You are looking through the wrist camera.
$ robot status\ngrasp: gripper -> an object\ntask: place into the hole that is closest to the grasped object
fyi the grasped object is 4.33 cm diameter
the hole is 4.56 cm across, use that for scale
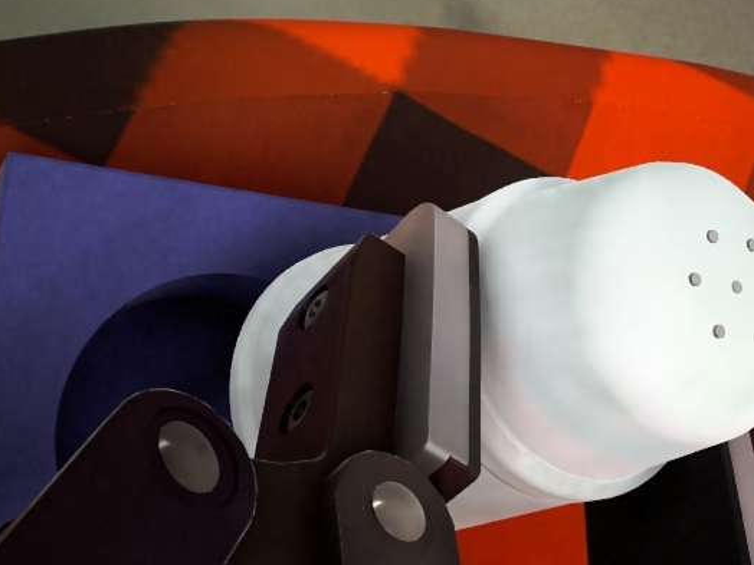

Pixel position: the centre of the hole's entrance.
[224, 432]
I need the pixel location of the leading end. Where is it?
[368, 396]
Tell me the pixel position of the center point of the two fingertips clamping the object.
[529, 334]
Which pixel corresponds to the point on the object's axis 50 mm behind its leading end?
[590, 331]
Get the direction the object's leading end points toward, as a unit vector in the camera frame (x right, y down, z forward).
[-0.56, 0.29, 0.77]
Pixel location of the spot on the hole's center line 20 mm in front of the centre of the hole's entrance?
[267, 420]
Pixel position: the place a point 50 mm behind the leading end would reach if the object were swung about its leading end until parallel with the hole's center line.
[539, 348]
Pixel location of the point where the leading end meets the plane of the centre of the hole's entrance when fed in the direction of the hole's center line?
[349, 401]
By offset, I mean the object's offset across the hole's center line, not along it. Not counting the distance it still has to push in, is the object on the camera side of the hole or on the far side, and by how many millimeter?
On the far side, 19.2 mm.
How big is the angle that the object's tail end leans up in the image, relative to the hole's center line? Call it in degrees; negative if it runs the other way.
0
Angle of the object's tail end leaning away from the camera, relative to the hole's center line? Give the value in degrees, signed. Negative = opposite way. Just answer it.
8
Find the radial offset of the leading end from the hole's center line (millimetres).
19.2 mm
